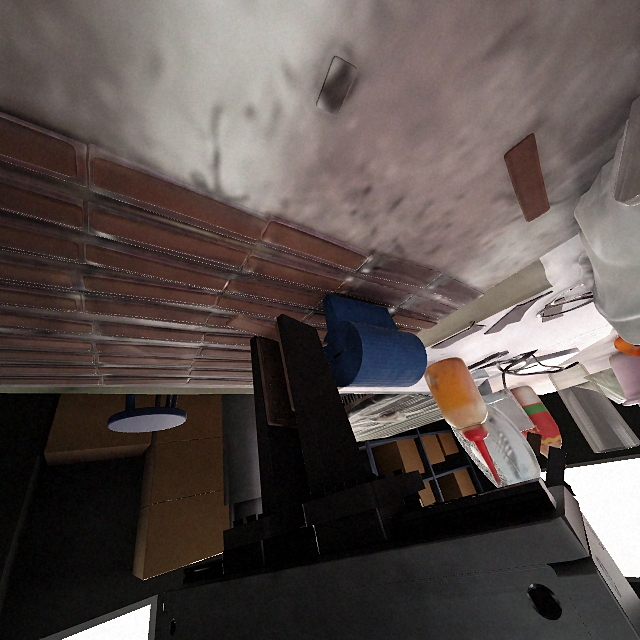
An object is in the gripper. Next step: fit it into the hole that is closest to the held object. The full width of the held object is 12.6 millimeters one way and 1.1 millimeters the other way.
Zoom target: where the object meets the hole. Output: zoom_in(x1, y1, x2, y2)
zoom_in(250, 290, 370, 410)
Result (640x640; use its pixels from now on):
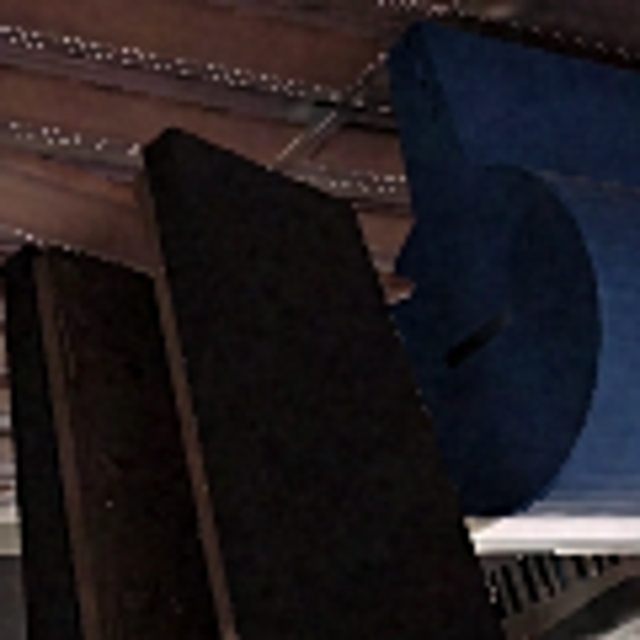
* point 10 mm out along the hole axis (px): [412, 332]
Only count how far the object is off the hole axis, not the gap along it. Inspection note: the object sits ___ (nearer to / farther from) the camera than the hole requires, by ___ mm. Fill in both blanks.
Farther from, 3.5 mm
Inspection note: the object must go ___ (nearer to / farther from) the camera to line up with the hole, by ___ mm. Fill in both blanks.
Nearer to, 3.5 mm
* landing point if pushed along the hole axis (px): [462, 314]
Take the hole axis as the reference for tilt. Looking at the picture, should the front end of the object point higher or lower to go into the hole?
higher
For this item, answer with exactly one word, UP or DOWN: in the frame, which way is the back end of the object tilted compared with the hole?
UP
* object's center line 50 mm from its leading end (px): [39, 200]
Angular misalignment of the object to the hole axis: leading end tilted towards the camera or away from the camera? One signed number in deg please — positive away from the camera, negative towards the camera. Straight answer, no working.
15
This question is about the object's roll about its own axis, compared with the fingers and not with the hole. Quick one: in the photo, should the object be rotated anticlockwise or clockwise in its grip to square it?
It should be rotated anticlockwise in its grip.
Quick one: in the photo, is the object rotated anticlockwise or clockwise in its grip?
It's rotated clockwise in its grip.
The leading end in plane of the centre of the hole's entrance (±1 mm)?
no
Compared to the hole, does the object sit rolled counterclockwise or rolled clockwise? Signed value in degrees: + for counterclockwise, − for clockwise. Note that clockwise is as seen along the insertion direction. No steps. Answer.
-5
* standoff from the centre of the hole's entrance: 12.3 mm
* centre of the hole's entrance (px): [479, 338]
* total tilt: 17°
